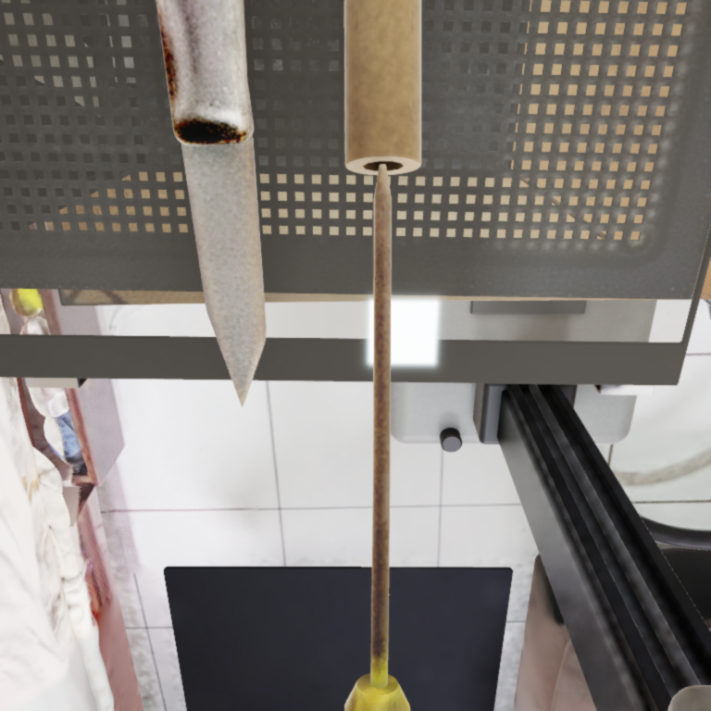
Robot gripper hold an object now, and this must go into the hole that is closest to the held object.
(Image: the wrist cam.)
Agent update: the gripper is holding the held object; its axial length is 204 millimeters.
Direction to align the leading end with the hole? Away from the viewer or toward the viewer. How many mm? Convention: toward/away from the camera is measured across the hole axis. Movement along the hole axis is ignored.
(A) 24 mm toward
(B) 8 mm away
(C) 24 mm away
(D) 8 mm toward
B

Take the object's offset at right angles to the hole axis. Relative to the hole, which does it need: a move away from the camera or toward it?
away

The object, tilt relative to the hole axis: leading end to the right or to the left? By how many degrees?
Right, 1°

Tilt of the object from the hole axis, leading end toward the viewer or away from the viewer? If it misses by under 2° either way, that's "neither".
neither
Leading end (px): (382, 164)
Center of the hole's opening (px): (383, 166)
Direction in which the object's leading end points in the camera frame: [0.01, -1.00, -0.04]
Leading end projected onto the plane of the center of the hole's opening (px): (382, 157)
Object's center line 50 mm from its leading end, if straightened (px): (383, 374)
